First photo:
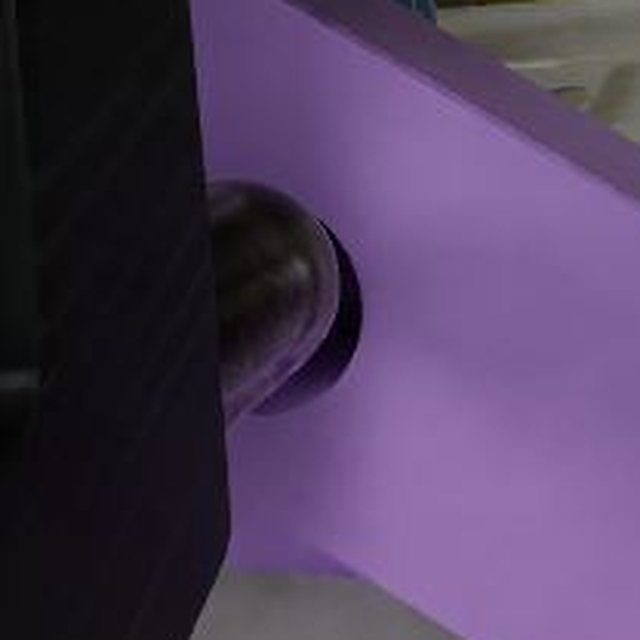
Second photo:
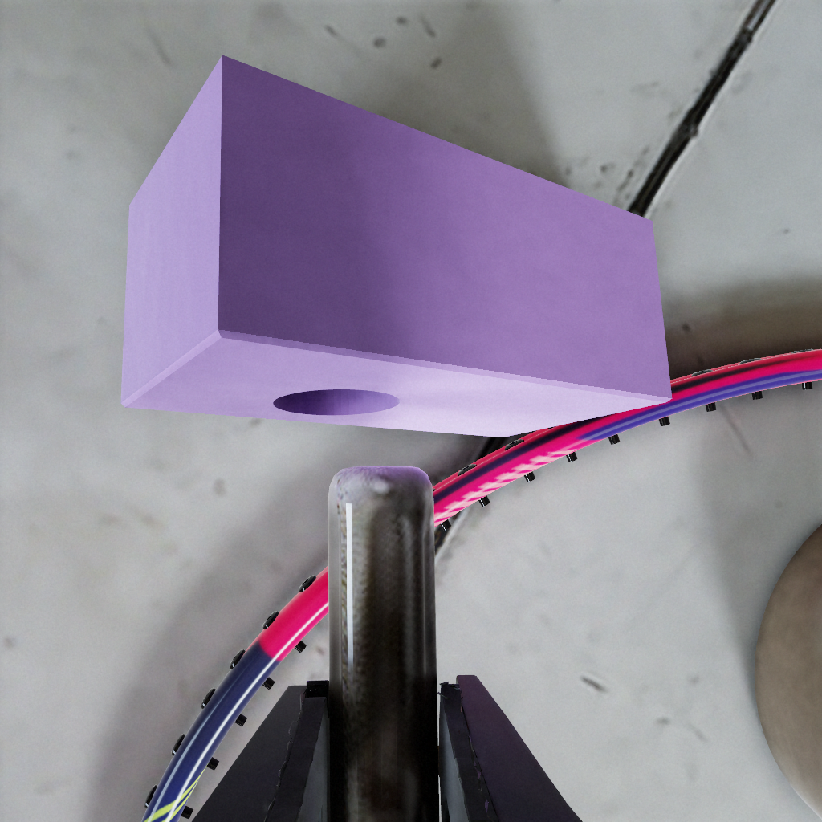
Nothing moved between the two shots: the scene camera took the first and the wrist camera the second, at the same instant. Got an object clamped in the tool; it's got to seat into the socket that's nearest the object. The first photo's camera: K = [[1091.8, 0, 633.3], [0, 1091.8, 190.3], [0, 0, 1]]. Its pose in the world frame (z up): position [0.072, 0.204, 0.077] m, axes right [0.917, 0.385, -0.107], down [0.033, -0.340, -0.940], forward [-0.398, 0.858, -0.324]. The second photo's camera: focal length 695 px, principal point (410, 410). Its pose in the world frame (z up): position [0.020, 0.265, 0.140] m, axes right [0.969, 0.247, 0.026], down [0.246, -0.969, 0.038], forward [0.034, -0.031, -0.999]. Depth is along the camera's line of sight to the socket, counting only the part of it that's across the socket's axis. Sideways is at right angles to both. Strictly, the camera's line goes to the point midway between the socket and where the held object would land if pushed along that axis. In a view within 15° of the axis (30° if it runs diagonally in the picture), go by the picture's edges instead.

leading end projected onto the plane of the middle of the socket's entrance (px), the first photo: (319, 243)
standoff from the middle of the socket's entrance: 9.3 mm
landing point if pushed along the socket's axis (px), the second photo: (378, 395)
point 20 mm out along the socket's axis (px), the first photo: (86, 379)

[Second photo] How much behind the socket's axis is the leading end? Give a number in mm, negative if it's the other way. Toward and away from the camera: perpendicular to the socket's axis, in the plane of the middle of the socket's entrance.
-4.7

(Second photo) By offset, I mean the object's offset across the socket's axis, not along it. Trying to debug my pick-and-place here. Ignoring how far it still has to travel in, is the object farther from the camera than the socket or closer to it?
Closer

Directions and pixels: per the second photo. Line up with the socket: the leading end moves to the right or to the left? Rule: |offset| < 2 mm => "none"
left

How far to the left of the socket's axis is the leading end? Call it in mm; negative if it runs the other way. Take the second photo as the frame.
-5.5
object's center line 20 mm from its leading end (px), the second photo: (382, 626)
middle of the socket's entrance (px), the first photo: (253, 304)

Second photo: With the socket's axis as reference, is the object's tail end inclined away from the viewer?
yes

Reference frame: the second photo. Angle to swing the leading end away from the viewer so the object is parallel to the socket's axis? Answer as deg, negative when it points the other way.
7
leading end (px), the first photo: (260, 265)
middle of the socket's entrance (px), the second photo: (337, 403)
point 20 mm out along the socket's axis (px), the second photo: (339, 553)

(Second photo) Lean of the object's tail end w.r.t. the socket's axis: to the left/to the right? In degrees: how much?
1° left

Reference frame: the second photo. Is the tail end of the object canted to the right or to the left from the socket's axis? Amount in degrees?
1° left
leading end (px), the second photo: (380, 466)

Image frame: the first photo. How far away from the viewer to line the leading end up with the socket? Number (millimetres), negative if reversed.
6.8

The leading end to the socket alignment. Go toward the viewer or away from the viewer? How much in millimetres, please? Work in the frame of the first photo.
6.8 mm away
